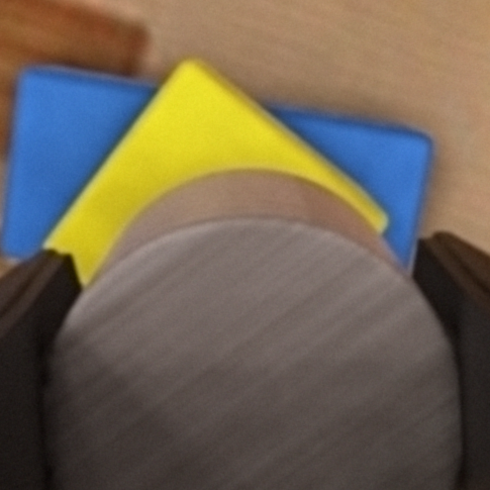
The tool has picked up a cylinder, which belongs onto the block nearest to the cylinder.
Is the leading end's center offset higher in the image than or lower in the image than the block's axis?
lower
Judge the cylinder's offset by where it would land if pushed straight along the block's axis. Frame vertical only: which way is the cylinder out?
Toward the bottom
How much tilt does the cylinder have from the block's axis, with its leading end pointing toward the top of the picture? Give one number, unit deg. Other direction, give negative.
0.6
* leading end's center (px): x=249, y=323
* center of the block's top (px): x=215, y=236
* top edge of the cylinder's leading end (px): x=249, y=167
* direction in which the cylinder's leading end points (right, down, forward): [-0.01, -0.22, 0.97]
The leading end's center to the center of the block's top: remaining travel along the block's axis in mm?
Unclear when looking along the axis: probably 29 to 43 mm. A look from the side would settle it.
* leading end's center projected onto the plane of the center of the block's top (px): x=246, y=262
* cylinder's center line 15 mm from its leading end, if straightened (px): x=252, y=368
